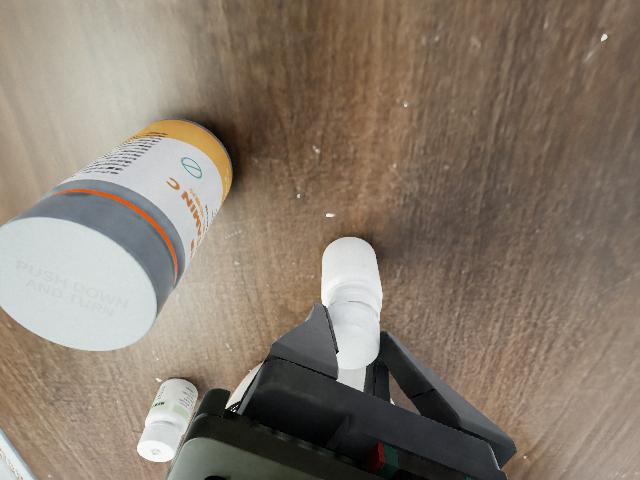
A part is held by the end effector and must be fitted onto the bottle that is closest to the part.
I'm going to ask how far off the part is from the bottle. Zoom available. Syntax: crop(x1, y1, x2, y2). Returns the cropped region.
crop(290, 250, 410, 370)
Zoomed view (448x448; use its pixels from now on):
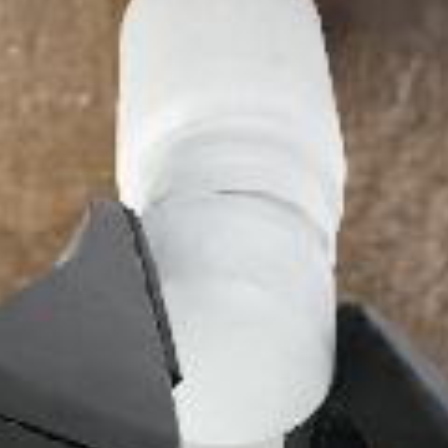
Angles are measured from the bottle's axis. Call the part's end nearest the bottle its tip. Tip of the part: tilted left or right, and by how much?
Right by 5°
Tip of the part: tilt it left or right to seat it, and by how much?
Left by 5°
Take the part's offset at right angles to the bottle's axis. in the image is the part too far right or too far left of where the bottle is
too far left
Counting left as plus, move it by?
-2.6 mm
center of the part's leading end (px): (219, 279)
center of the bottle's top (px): (237, 262)
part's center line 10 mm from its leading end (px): (214, 336)
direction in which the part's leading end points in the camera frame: [0.12, -0.52, 0.85]
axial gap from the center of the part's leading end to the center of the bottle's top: 3.6 mm
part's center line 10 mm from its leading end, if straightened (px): (222, 336)
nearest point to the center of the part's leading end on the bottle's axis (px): (239, 281)
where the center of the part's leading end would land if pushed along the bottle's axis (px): (218, 260)
